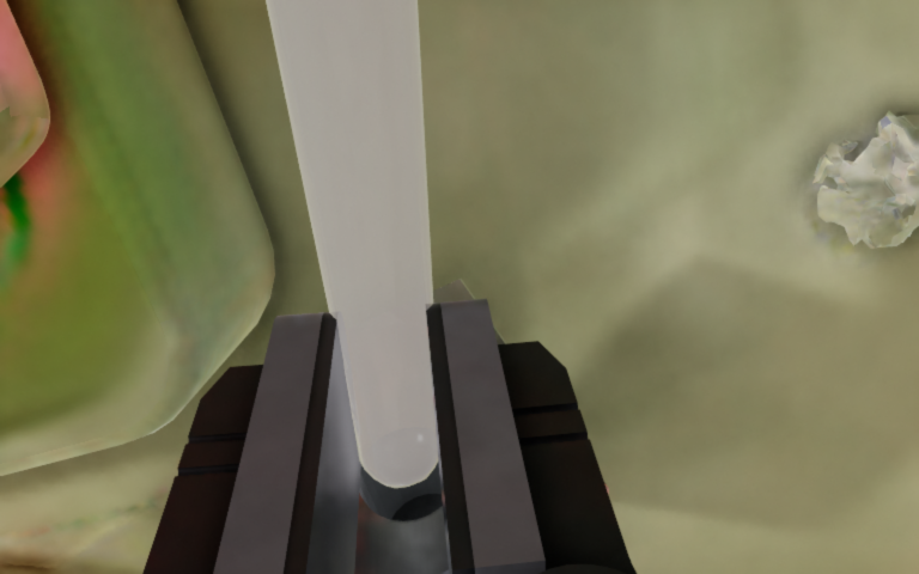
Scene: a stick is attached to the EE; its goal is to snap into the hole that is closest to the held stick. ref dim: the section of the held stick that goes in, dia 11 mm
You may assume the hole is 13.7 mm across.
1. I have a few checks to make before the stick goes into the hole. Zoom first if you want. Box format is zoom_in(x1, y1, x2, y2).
zoom_in(180, 104, 650, 574)
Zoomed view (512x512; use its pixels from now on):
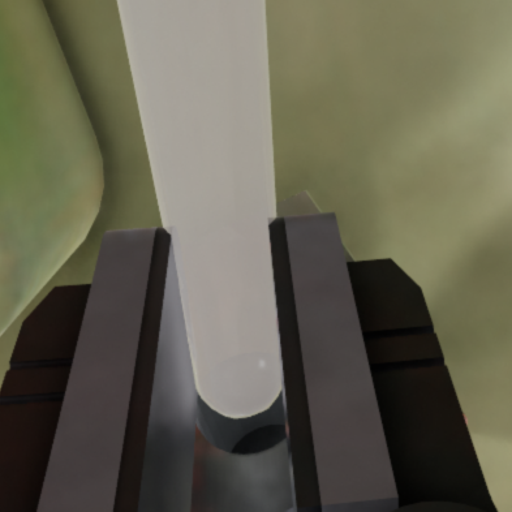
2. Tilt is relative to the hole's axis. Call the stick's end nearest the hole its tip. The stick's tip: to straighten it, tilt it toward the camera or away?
Away, by 19°.
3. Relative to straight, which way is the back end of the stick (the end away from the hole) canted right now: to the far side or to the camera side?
Far side
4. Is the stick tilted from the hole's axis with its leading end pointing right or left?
Left
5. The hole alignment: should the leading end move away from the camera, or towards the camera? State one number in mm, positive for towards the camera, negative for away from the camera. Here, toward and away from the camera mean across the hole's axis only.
-4.2
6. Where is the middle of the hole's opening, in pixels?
(249, 401)
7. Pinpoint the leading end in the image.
(244, 406)
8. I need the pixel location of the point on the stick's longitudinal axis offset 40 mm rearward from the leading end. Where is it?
(202, 62)
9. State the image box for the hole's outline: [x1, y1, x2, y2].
[194, 352, 304, 454]
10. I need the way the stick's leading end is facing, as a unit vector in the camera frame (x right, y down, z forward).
[0.07, 0.89, 0.45]
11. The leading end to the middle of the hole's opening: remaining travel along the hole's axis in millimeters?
6.5 mm
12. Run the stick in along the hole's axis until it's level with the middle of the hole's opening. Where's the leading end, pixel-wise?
(254, 433)
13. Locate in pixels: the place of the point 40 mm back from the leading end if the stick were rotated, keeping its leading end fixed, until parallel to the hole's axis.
(156, 158)
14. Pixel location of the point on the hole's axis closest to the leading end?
(239, 373)
